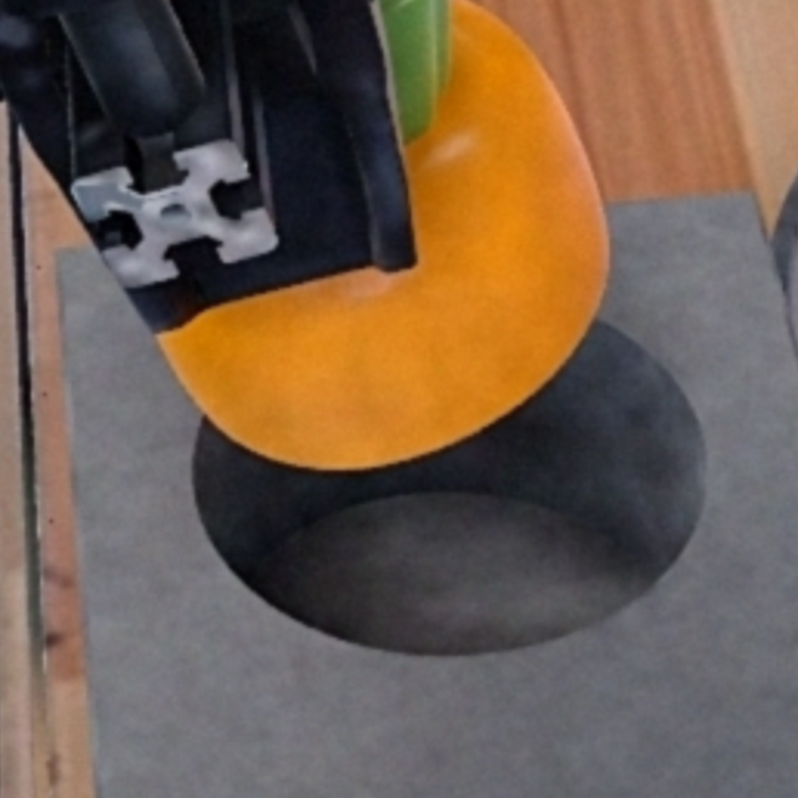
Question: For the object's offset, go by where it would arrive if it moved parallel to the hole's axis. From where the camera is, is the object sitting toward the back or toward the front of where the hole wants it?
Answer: back
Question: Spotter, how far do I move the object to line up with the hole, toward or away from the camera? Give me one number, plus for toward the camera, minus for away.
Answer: +5.4 mm
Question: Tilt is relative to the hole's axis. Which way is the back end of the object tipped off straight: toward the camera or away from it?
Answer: The back end is tipped toward the camera.
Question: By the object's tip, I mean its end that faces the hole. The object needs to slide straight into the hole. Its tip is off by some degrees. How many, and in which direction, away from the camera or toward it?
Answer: 4.7 degrees, away from the camera.
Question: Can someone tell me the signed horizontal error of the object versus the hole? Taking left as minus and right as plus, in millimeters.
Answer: -4.7 mm
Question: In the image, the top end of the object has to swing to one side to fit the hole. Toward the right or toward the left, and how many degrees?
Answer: Toward the right, 15.8°
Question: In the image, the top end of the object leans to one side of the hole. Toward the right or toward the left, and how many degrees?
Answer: Toward the left, 15.8°
